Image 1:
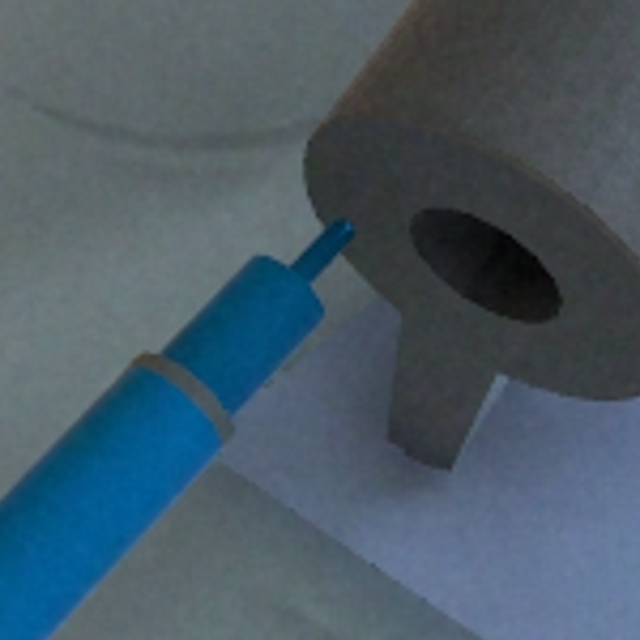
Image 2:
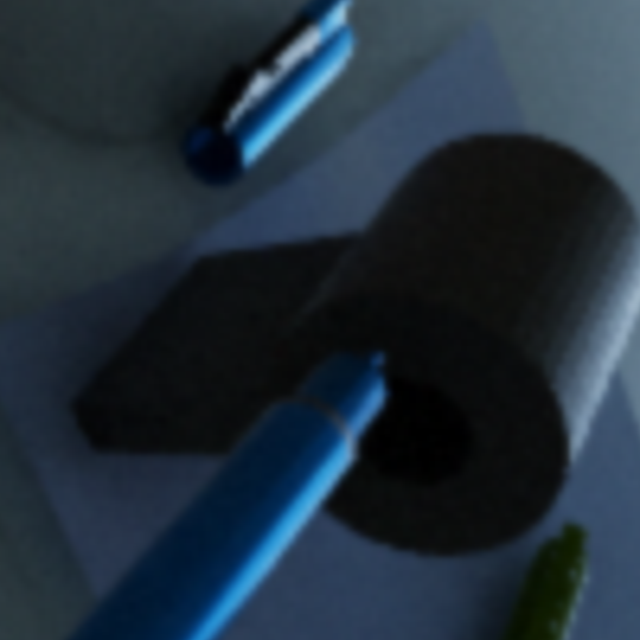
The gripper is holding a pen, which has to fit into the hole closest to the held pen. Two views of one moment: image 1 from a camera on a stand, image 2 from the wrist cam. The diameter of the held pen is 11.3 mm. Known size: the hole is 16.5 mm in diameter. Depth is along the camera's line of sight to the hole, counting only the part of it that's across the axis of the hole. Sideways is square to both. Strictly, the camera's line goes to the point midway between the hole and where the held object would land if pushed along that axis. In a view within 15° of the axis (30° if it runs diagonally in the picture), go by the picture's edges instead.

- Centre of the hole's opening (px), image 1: x=485, y=266
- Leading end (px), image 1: x=349, y=222
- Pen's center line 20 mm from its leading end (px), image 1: x=209, y=372
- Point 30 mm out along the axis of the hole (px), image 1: x=312, y=524
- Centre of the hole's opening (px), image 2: x=409, y=432
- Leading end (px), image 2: x=374, y=356
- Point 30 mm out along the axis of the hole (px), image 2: x=327, y=574
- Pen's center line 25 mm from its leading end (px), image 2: x=300, y=448
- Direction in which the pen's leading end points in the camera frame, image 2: [0.44, -0.47, 0.76]
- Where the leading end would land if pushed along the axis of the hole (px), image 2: x=382, y=344
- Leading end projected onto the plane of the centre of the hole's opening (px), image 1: x=365, y=200
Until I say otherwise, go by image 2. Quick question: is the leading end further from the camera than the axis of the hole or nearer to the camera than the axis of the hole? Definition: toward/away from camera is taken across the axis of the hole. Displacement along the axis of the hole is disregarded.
Nearer
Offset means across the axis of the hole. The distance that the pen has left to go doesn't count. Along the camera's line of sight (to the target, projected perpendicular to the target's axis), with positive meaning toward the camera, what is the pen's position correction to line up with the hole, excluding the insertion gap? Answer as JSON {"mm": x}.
{"mm": -9.8}
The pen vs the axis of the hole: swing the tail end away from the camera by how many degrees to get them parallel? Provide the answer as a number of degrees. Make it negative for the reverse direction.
6
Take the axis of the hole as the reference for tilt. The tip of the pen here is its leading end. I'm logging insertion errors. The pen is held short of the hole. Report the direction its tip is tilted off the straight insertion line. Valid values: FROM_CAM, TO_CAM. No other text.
FROM_CAM
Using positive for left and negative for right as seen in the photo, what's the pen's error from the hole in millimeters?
+8.7 mm
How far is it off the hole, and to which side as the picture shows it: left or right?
8.7 mm to the left
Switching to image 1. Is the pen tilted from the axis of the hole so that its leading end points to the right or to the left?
Right
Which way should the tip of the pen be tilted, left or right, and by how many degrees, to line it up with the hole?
Left, 7 degrees
